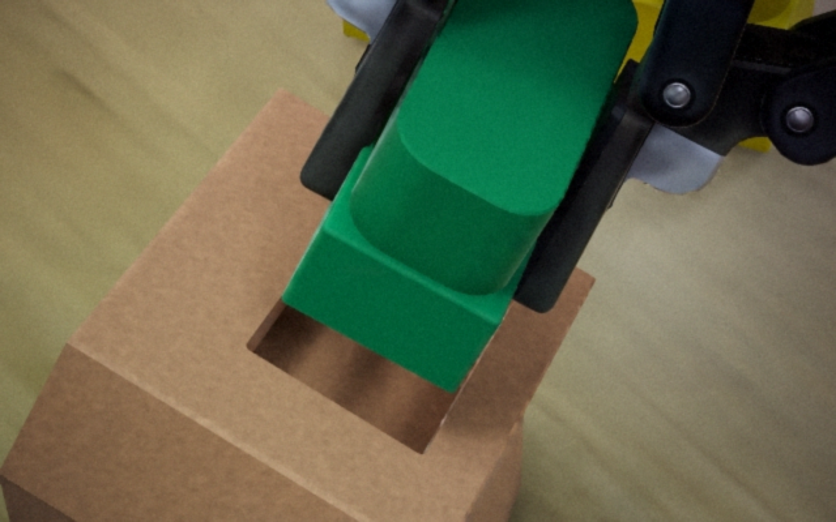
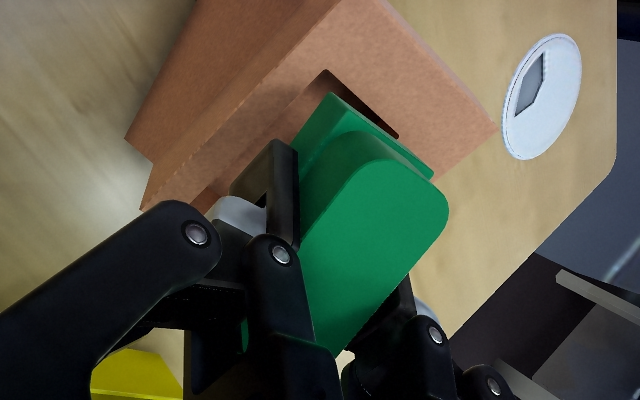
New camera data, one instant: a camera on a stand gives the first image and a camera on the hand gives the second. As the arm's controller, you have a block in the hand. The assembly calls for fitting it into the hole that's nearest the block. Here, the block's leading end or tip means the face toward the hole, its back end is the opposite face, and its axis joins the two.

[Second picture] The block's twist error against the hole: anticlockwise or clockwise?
The twist error is anticlockwise.
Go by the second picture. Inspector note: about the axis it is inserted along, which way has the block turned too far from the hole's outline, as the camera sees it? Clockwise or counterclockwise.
counterclockwise
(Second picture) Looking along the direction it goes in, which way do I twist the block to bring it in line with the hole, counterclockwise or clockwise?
Twist it 5° clockwise.
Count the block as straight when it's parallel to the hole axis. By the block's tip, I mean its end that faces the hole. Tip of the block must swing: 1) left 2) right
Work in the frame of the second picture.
2
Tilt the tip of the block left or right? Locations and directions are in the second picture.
Right
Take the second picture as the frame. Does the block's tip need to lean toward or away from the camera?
It needs to lean toward the camera.
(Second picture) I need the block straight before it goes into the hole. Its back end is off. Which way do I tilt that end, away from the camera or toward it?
Away from the camera.
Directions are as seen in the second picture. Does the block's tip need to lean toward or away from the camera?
It needs to lean toward the camera.
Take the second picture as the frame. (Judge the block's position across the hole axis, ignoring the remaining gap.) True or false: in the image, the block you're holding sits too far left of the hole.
False
